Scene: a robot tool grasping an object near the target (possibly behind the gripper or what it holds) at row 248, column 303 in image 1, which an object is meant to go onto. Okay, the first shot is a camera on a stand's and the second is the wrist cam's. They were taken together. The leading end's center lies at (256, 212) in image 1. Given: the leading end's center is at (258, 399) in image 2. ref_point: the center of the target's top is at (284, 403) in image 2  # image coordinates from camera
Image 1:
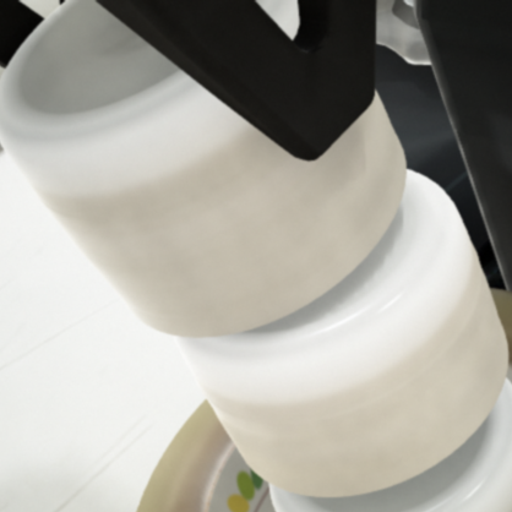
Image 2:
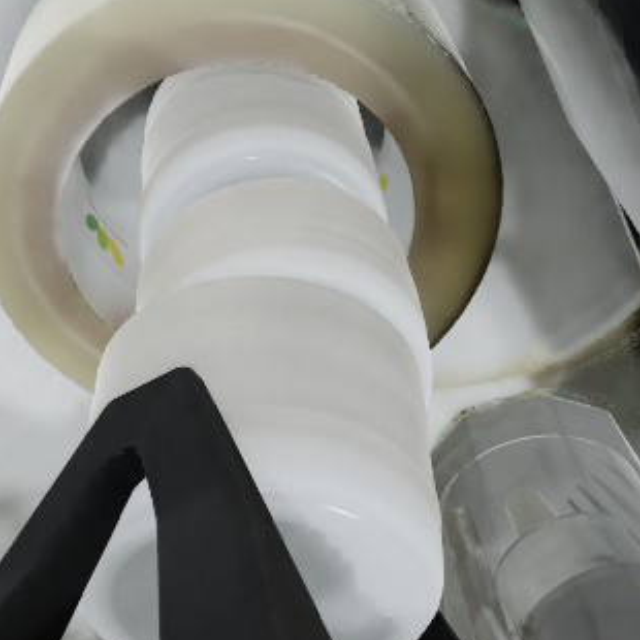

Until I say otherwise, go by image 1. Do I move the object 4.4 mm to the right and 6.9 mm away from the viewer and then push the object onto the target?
Not yet. That move goes the wrong way. Tilt the object's back end 4.2 degrees to the right and 5.9 degrees away from the viewer, pivoting on its leading end. Move the object 4.4 mm to the right and 6.9 mm toward the viewer. Then slide it straight on.
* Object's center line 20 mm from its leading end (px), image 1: (201, 123)
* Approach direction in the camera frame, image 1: [0.36, 0.75, 0.56]
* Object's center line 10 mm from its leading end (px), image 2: (257, 445)
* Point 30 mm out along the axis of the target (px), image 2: (298, 533)
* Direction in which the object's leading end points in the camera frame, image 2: [0.06, -0.69, 0.72]
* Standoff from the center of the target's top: 6.2 mm
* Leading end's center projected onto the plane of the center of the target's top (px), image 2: (256, 375)
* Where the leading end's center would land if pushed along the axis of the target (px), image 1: (270, 240)
